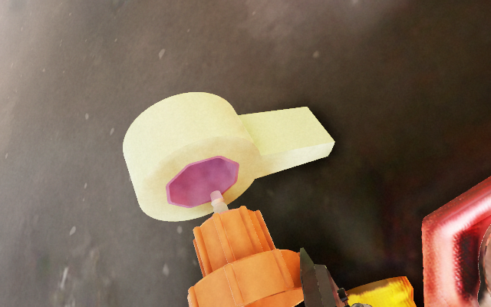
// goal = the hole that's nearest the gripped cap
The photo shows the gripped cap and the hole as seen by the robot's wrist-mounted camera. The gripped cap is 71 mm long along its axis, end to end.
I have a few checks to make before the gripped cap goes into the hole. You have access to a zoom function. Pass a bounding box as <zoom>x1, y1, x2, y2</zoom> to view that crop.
<zoom>110, 87, 330, 307</zoom>
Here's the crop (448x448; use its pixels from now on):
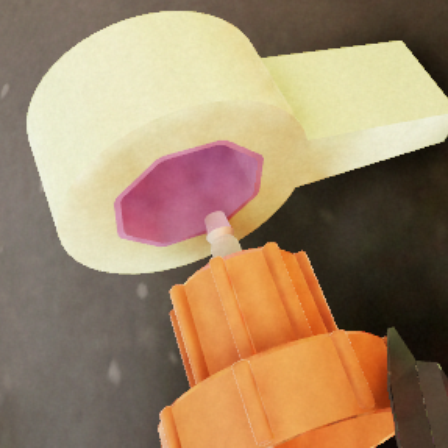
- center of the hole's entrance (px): (191, 196)
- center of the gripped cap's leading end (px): (214, 217)
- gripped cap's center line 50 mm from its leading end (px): (271, 379)
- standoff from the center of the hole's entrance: 4.8 mm
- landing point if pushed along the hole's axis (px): (208, 204)
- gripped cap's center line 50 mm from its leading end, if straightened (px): (286, 369)
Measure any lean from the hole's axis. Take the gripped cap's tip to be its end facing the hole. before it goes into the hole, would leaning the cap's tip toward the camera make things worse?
yes
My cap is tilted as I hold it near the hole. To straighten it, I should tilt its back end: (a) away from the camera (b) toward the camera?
b
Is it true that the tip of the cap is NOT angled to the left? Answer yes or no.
yes
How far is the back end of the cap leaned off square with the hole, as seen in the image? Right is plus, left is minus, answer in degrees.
-5°
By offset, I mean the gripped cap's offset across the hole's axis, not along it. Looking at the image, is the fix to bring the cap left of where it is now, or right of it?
The fix is to bring it left.
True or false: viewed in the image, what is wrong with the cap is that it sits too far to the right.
True
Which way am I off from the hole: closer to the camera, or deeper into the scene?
Deeper into the scene.
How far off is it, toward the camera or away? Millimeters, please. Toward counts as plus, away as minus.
-7.8 mm
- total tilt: 5°
